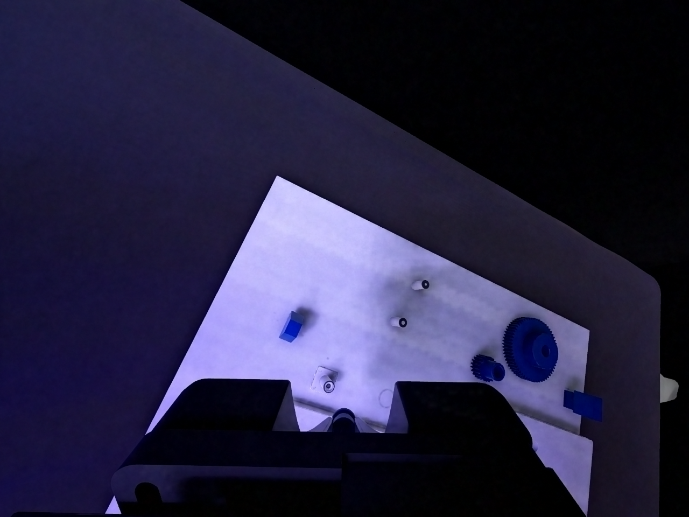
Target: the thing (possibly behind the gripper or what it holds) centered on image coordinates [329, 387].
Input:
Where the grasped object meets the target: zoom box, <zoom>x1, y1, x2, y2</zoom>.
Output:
<zoom>290, 360, 390, 460</zoom>
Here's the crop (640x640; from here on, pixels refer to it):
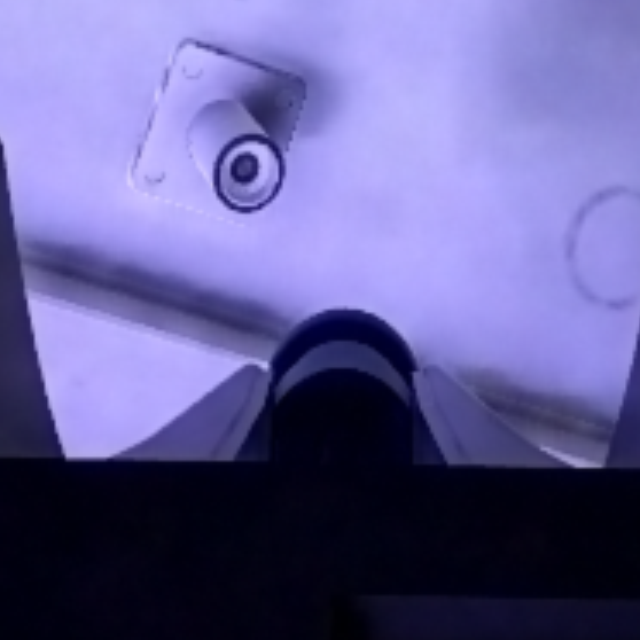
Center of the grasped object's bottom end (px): (343, 394)
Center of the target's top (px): (249, 174)
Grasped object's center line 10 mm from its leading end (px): (344, 438)
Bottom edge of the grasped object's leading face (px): (343, 485)
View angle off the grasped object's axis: 19°
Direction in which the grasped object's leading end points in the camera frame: [-0.01, 0.24, 0.97]
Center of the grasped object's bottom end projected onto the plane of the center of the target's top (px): (249, 250)

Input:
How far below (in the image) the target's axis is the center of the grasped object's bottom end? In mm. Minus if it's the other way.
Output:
8.1

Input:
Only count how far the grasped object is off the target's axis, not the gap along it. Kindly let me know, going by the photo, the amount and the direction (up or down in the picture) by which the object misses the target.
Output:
Down, 8.1 mm

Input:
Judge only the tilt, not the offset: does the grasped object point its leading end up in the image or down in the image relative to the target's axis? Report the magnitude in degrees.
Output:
4° down

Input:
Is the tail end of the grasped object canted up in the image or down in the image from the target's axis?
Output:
Up

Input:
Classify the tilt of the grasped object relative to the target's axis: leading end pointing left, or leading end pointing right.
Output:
Right

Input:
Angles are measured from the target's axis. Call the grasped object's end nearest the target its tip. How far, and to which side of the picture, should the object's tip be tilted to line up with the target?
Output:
17° to the left
